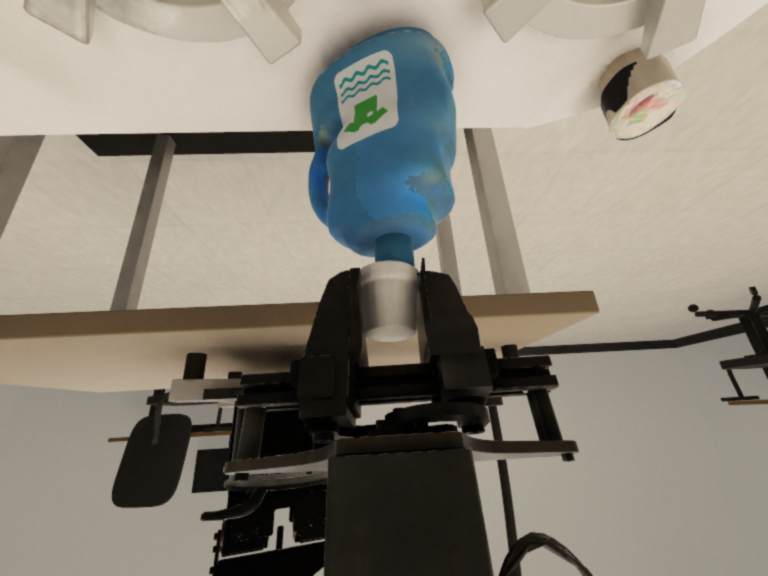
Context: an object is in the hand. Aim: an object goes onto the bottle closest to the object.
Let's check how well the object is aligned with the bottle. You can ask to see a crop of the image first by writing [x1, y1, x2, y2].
[340, 250, 460, 370]
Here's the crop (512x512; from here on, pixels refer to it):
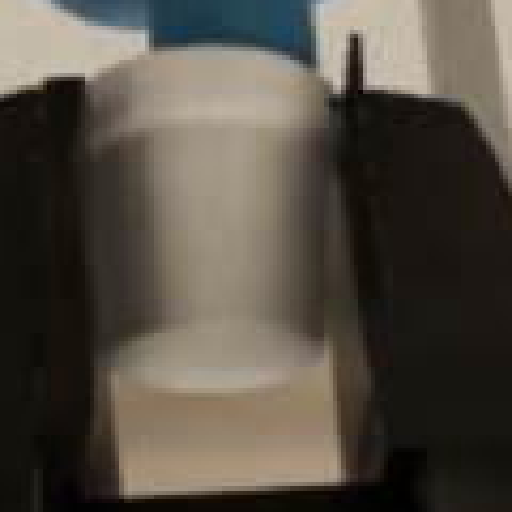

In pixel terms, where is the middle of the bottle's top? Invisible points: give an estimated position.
(235, 85)

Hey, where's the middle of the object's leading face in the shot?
(203, 111)

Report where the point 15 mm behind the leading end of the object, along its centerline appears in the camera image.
(210, 263)

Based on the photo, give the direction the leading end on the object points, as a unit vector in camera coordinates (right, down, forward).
[-0.04, -0.90, 0.44]

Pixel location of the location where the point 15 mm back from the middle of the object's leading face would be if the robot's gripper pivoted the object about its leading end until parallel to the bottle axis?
(213, 267)

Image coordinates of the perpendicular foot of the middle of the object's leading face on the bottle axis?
(237, 102)

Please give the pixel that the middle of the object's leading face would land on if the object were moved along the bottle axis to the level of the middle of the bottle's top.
(202, 94)

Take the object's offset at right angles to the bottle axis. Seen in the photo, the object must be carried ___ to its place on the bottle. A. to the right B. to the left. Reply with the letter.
A

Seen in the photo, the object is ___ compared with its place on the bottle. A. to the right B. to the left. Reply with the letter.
B

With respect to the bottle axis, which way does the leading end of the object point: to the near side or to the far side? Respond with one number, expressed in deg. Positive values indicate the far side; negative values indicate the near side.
4.6

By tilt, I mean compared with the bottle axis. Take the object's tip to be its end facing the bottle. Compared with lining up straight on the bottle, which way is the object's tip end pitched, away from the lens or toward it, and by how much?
Away from the lens, 4.6°

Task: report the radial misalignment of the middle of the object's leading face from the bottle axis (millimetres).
3.5 mm

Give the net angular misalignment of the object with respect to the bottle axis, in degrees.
4.7°
